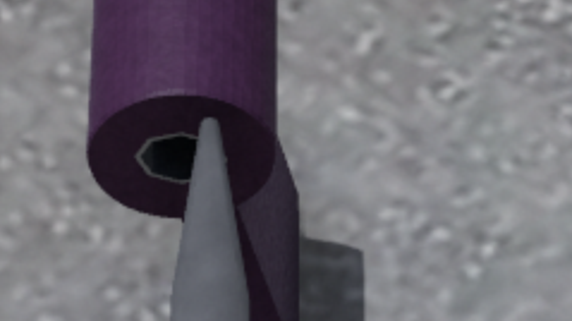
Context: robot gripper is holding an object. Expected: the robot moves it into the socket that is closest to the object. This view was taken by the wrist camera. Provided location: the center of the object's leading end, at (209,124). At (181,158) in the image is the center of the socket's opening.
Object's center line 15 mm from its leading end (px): (209,226)
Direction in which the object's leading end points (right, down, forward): [0.06, -0.82, 0.58]
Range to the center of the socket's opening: 31.4 cm
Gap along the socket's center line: 0.9 mm
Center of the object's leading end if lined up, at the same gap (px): (181,164)
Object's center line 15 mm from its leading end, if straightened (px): (207,232)
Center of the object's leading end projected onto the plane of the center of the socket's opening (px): (209,118)
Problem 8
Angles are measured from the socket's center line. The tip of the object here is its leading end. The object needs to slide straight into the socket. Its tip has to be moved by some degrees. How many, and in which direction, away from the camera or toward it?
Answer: 4 degrees, toward the camera.
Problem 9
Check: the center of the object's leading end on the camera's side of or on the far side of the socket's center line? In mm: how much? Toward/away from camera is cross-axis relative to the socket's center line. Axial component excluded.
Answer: 6.5 mm to the camera's side
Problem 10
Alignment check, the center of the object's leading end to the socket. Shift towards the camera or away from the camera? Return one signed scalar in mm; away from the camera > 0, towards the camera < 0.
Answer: 6.5
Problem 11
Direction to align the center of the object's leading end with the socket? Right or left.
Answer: Left
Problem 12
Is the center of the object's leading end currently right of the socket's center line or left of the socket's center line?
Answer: Right
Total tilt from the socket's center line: 4°
